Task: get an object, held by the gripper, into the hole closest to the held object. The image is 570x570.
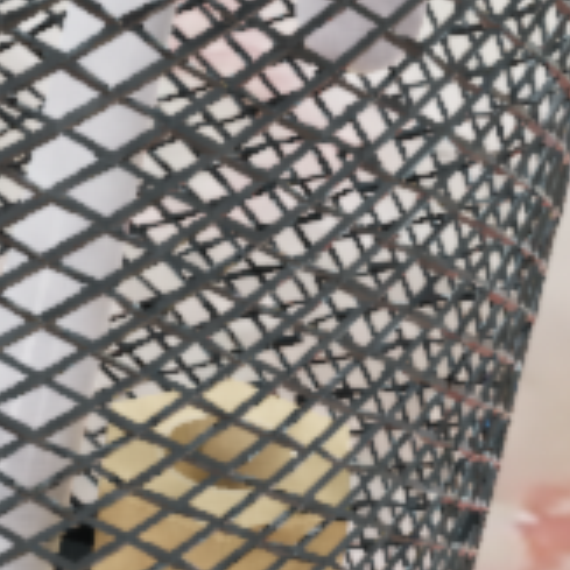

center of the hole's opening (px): [228, 452]
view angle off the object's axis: 64°
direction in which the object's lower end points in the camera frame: [0.01, 0.78, 0.62]
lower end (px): [358, 67]
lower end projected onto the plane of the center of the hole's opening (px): [303, 467]
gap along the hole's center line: 28.0 mm

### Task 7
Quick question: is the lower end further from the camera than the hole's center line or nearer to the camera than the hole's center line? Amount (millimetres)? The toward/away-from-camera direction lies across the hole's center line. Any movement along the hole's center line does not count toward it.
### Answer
0.6 mm nearer
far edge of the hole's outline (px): [233, 417]
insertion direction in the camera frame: [-0.08, 0.79, 0.61]
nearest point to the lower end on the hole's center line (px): [275, 52]
